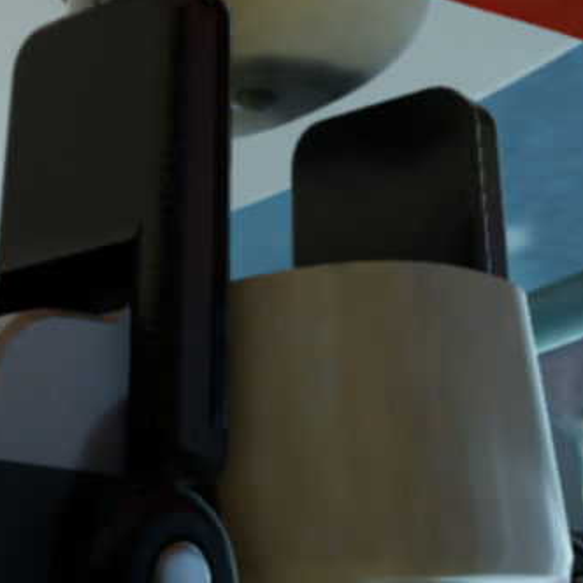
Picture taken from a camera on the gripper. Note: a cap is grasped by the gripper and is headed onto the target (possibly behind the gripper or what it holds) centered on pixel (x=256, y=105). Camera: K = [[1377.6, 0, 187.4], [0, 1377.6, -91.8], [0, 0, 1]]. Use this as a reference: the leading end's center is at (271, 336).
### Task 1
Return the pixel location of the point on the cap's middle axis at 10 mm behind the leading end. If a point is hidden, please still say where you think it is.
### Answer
(282, 462)
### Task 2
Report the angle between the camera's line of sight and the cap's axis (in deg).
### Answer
76.5
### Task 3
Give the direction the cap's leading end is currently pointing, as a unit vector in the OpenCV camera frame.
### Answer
[-0.06, -0.86, 0.51]
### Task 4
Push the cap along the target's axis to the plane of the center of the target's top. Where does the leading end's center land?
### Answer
(249, 87)
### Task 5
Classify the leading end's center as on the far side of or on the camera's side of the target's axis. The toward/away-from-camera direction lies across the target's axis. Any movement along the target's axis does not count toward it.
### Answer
camera's side
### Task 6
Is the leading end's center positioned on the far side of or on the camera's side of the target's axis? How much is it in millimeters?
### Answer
4 mm to the camera's side
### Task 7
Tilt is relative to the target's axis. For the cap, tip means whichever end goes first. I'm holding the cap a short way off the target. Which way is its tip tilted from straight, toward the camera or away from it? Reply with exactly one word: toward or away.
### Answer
toward
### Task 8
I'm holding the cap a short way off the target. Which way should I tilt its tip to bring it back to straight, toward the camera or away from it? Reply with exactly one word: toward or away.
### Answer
away
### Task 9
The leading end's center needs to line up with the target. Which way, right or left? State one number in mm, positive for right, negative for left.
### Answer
+1
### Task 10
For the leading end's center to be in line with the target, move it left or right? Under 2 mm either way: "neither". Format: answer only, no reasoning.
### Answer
neither
